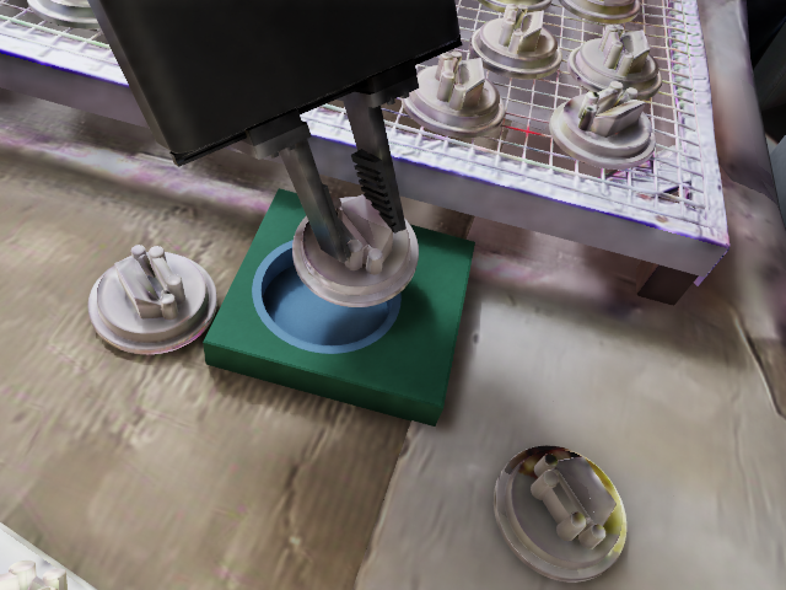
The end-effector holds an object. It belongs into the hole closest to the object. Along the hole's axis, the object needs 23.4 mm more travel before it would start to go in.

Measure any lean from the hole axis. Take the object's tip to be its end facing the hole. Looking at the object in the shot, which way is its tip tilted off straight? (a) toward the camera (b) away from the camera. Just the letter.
b
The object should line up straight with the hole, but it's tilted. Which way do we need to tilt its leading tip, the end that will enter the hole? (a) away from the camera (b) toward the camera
b
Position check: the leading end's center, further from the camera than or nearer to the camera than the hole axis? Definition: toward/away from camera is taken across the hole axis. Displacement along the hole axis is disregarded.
Further
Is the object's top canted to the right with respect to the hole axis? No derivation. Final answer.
No
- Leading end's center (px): (355, 252)
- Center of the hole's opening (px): (327, 290)
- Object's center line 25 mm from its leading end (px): (357, 226)
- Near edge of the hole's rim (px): (318, 345)
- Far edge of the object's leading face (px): (362, 202)
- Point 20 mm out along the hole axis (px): (331, 267)
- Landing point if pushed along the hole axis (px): (351, 279)
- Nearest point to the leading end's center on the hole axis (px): (331, 263)
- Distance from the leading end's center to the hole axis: 1.56 cm
